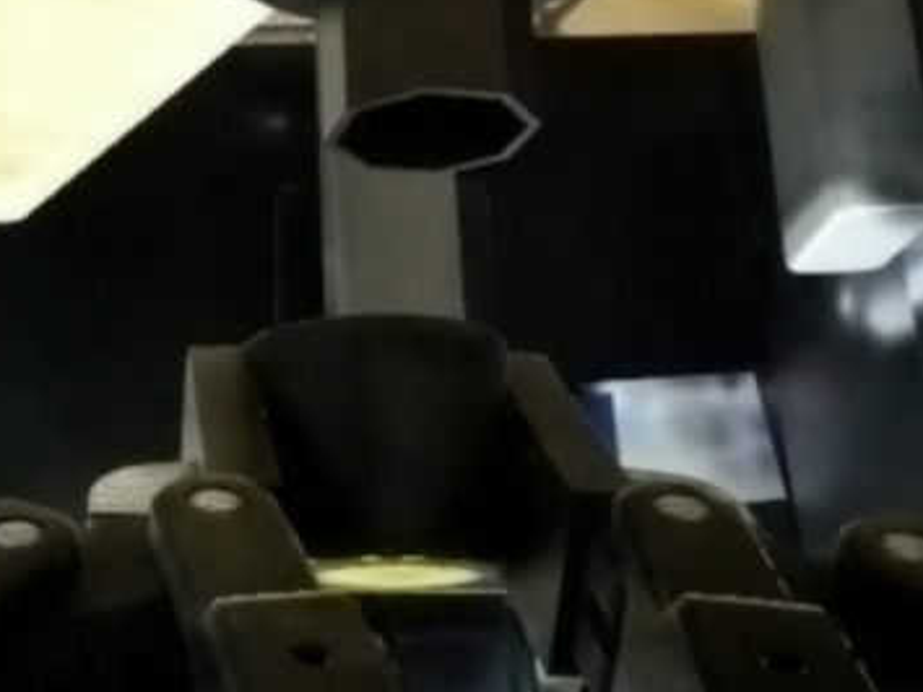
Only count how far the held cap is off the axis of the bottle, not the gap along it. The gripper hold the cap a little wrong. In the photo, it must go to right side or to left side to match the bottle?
Right side
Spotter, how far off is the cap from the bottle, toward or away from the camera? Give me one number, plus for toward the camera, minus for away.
-1.4 mm
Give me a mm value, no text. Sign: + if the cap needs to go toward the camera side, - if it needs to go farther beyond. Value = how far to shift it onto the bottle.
1.4
